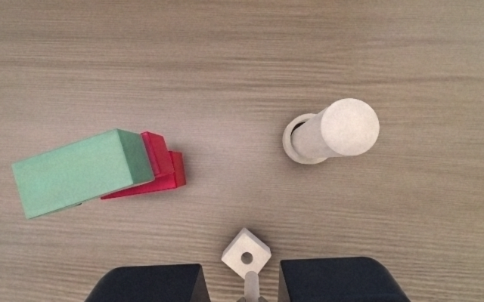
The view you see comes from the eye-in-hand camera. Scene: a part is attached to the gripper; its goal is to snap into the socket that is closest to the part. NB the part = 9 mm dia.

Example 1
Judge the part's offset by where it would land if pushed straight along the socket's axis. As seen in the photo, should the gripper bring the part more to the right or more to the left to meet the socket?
It should bring it more to the left.

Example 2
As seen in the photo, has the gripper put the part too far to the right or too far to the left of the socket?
It has put it too far to the right.

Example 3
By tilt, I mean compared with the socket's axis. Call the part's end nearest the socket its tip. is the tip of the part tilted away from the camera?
no
